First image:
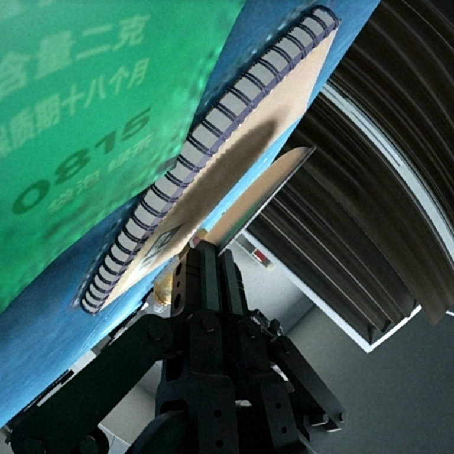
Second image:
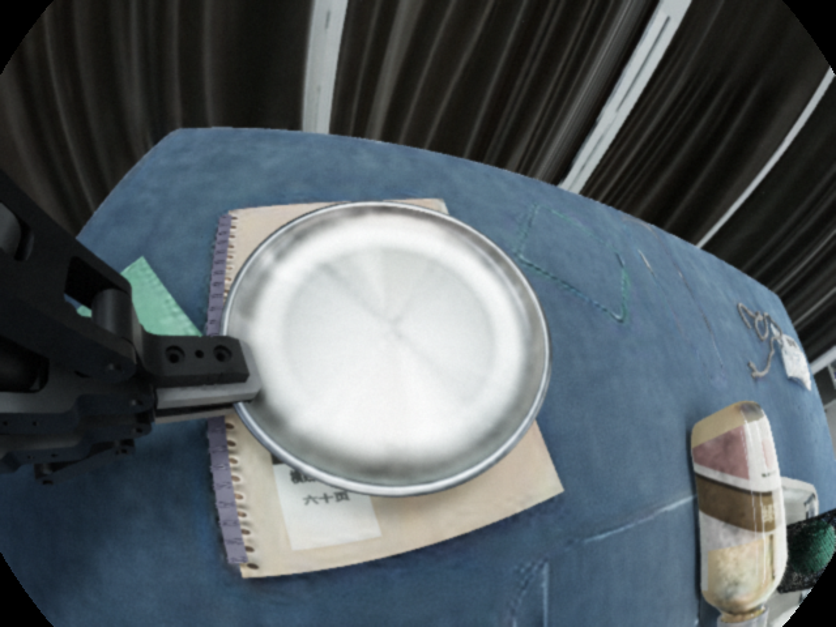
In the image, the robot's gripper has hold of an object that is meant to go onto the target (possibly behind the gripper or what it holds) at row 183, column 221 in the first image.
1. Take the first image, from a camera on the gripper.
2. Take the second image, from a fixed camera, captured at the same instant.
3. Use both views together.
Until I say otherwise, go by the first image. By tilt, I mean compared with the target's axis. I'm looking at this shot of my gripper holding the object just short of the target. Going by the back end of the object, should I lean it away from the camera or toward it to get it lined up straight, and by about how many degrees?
Away from the camera, 3.3°
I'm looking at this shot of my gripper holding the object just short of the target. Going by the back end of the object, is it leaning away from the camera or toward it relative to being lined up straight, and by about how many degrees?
Toward the camera, 3.3°
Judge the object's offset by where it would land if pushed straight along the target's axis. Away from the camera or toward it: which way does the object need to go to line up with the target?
toward
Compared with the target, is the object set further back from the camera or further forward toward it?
Further back
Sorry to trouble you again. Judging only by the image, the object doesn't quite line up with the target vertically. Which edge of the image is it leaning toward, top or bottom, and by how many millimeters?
Bottom, 7.0 mm
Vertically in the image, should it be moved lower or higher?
Higher
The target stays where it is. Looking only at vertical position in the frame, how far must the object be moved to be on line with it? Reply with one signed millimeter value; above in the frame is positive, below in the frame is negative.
+7.0 mm
